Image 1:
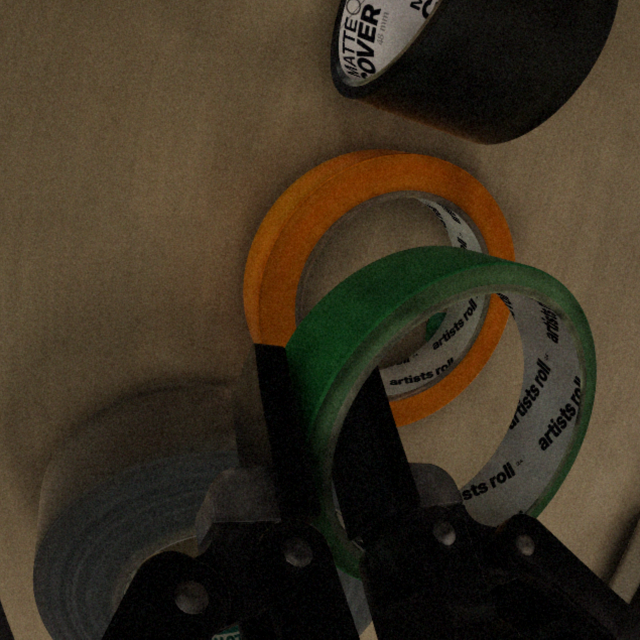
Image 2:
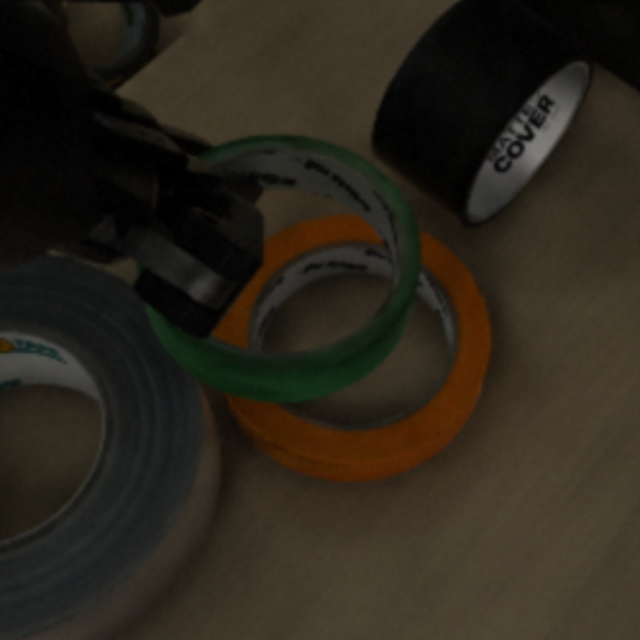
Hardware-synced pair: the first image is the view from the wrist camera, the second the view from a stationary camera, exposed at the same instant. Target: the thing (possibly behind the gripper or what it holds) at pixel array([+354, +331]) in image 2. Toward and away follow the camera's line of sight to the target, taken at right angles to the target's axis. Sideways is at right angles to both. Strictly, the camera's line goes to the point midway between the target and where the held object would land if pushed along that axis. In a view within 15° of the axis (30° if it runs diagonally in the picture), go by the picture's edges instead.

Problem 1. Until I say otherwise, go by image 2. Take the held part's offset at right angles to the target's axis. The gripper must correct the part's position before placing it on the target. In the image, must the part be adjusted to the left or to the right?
To the right
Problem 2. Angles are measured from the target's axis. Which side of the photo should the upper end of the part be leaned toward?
The left.
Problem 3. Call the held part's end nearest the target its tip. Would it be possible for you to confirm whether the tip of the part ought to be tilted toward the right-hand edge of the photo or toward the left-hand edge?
It ought to be tilted toward the right-hand edge.
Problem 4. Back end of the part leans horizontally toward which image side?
Right
